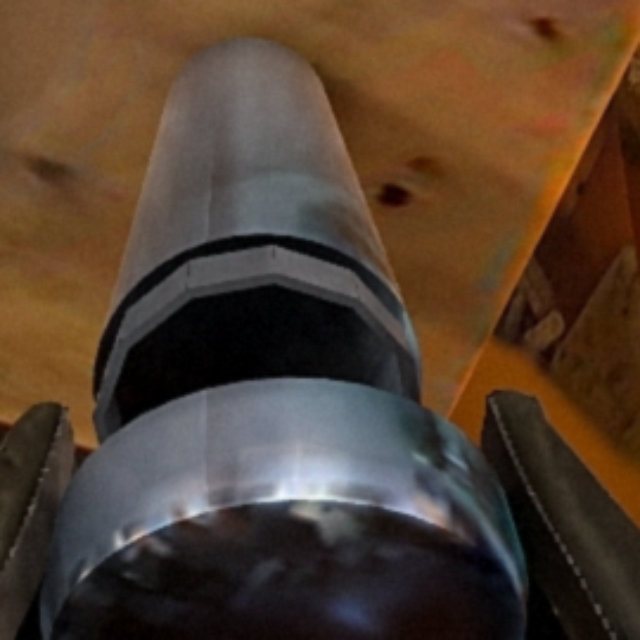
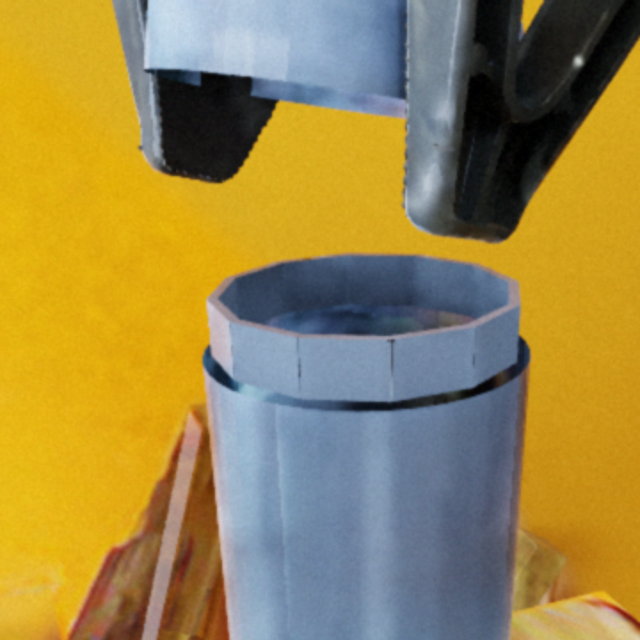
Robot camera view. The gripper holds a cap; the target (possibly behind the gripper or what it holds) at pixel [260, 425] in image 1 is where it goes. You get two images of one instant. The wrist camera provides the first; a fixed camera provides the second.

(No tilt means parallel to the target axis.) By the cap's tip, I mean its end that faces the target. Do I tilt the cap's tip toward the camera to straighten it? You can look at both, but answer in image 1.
No.
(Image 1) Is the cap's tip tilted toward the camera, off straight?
Yes.
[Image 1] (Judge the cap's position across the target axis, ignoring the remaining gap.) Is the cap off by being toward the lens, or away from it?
Toward the lens, 3.6 mm.
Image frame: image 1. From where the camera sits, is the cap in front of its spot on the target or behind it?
in front
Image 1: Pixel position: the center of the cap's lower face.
[281, 545]
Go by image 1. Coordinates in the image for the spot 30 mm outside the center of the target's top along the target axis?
[269, 629]
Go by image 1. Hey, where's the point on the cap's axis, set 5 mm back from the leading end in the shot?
[284, 594]
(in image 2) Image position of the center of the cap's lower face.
[332, 101]
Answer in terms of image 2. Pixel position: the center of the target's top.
[364, 290]
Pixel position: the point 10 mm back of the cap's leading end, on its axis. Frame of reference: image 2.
[344, 10]
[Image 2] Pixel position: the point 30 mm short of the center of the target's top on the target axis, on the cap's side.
[361, 43]
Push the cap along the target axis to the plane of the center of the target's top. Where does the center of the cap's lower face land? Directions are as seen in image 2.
[337, 293]
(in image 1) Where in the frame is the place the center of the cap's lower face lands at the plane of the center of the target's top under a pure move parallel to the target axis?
[272, 400]
